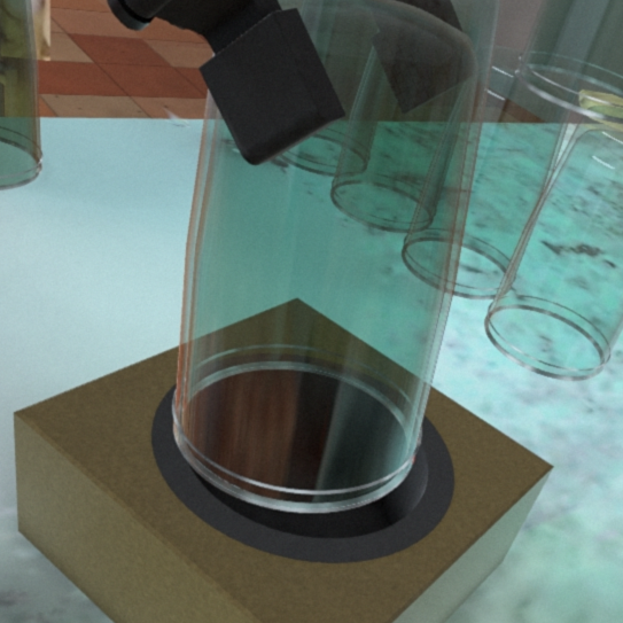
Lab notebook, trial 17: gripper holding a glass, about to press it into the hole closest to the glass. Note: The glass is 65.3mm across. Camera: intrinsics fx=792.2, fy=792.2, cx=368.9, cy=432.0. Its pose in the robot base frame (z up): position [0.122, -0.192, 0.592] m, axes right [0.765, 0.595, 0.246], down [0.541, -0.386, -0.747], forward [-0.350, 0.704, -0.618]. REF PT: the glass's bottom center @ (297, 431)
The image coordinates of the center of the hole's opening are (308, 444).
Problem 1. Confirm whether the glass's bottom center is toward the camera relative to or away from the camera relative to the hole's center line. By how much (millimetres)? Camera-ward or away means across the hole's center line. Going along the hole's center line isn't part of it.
9 mm toward
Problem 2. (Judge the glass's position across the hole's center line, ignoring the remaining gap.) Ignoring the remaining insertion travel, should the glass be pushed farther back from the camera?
Yes.
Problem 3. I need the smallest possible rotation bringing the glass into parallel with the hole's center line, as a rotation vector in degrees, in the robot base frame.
[0, 5, 0]
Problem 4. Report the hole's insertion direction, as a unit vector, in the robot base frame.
[0.00, 0.00, -1.00]
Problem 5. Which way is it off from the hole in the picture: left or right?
Left
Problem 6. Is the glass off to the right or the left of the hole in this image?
The left
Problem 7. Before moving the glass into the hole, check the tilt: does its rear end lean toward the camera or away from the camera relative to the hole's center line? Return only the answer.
Away
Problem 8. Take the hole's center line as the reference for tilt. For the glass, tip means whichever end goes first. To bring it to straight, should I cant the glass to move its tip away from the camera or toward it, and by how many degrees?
Tip away from the camera, 2.8°
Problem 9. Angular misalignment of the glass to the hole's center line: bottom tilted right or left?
Right
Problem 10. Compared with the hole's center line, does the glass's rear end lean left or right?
Left
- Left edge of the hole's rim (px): (186, 412)
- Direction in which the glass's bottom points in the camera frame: [-0.18, 0.79, 0.58]
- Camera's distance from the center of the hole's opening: 22.7 cm
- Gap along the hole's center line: 11 mm
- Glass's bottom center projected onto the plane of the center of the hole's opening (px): (289, 460)
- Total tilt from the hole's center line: 5.2°
